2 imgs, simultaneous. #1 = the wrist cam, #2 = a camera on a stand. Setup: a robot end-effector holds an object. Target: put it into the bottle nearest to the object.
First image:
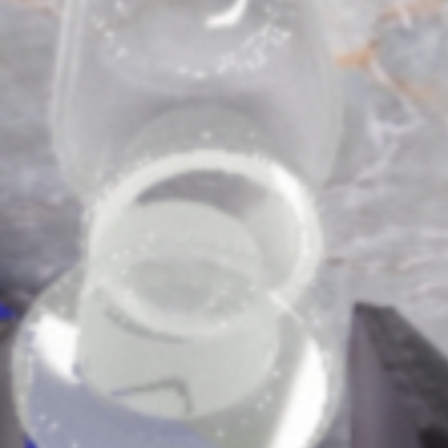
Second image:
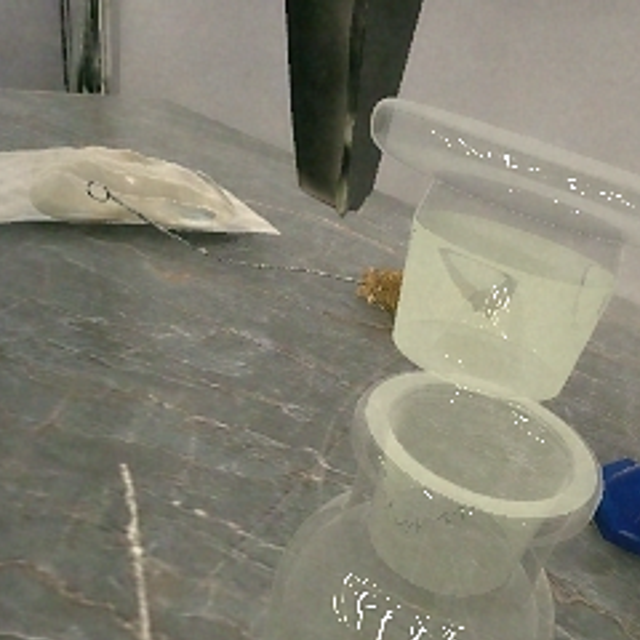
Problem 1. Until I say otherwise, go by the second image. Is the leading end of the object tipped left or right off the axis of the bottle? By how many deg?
Right, 1°
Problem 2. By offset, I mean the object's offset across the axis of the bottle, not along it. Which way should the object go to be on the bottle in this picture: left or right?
right
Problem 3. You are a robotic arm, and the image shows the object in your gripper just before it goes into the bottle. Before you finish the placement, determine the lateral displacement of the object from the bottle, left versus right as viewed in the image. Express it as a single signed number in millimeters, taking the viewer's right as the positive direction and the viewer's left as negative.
-4.4 mm
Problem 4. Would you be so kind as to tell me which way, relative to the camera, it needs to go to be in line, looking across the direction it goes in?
Toward the camera
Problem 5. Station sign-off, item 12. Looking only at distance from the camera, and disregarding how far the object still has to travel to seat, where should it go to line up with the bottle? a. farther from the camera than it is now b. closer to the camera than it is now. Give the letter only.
b
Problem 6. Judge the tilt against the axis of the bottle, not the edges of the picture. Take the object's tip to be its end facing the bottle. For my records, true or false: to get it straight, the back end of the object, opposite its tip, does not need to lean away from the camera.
True
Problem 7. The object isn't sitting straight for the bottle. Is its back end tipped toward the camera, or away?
Away
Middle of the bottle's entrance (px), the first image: (205, 248)
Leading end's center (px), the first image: (175, 274)
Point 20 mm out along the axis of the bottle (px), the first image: (212, 346)
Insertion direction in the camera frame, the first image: [-0.04, -0.60, 0.80]
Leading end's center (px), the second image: (478, 357)
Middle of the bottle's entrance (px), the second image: (484, 435)
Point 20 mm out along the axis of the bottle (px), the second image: (542, 292)
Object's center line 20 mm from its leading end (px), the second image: (536, 191)
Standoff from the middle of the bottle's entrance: 8.9 mm
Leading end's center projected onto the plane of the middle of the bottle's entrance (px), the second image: (457, 415)
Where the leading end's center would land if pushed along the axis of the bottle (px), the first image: (174, 233)
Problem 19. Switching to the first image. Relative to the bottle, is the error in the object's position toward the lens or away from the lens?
Toward the lens
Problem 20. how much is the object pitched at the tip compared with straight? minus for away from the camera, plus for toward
-4°
